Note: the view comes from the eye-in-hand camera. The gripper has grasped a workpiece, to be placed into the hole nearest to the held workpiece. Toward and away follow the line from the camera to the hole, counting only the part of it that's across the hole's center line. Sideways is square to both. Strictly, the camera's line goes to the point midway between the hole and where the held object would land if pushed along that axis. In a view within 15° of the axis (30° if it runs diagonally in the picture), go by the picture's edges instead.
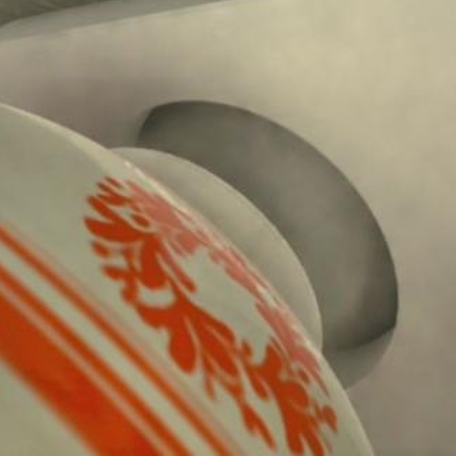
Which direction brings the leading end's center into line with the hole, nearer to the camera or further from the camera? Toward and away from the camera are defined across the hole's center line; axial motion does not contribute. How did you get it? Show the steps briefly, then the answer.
Leading end at (184, 278), hole at (227, 261)
Gap along the axis ≈ 3.2 mm
Pushed straight in, it lands at (195, 267)
Its miss has a component of 26.2 px further from the camera
Scale that way ≈ 4.41 px/mm
Offset = 26.2 / 4.41 = 5.9 mm
=> nearer
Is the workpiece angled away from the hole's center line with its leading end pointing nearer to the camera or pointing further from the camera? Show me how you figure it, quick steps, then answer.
If it were straight, the workpiece would be seen about 48° from end-on
It's seen about 54° from end-on
Its tail end leans 54 - 48 = 6° further from the camera, so its leading end points nearer to the camera
=> nearer
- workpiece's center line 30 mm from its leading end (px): (59, 410)
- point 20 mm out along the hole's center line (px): (156, 337)
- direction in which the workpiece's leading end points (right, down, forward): [0.58, -0.53, 0.62]
